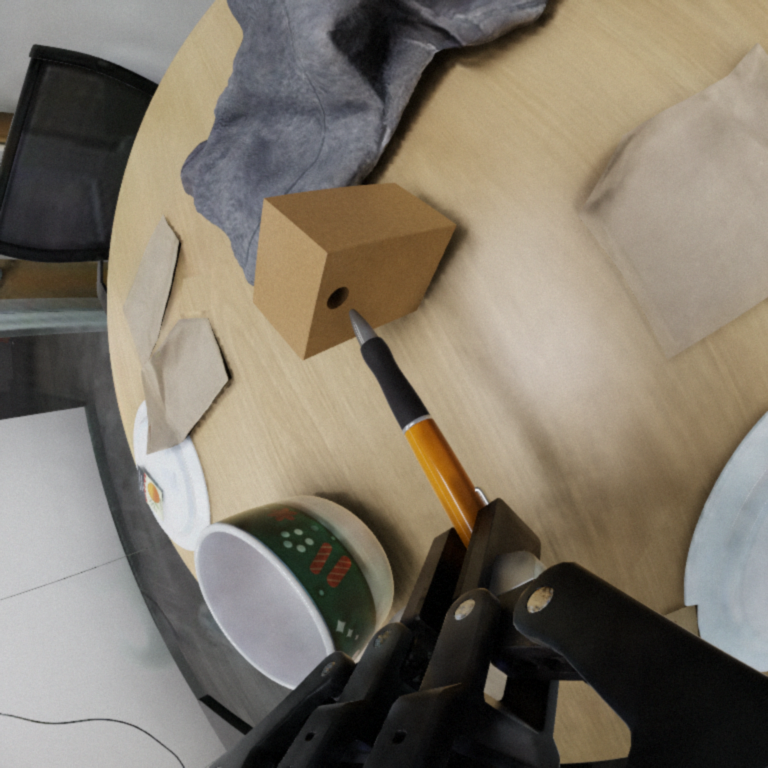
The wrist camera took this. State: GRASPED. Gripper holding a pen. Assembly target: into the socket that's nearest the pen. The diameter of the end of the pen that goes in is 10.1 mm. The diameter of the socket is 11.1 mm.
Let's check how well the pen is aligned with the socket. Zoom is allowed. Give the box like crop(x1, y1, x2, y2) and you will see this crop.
crop(320, 260, 440, 380)
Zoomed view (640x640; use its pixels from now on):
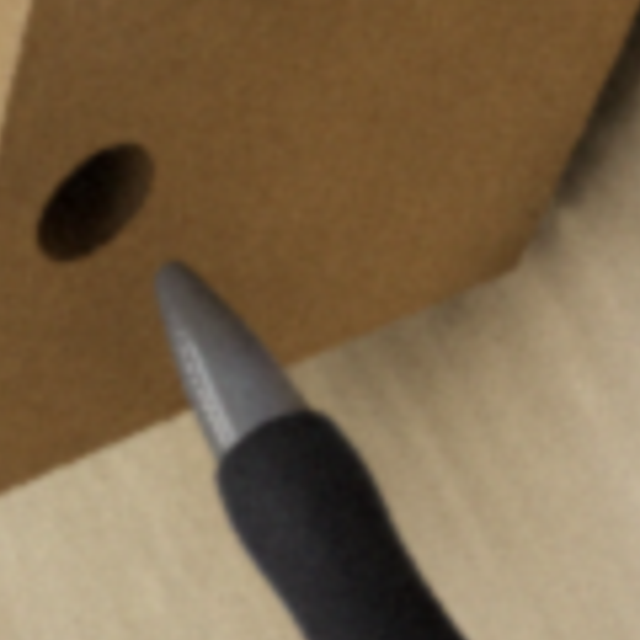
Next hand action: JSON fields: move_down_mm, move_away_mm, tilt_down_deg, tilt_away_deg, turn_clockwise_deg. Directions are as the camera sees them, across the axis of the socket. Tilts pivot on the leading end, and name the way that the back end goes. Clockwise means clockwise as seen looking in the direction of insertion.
{"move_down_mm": 0.1, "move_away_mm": -0.2, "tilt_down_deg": -13, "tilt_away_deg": 7, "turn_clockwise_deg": 0}
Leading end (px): (168, 271)
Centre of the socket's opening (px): (96, 203)
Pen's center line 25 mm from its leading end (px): (322, 536)
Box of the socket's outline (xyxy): [36, 143, 154, 261]
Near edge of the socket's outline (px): (67, 175)
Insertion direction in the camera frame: [-0.66, -0.69, 0.31]
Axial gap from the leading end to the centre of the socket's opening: 8.4 mm
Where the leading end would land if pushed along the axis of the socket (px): (98, 203)
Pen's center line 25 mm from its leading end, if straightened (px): (398, 496)
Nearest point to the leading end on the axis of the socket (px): (165, 271)
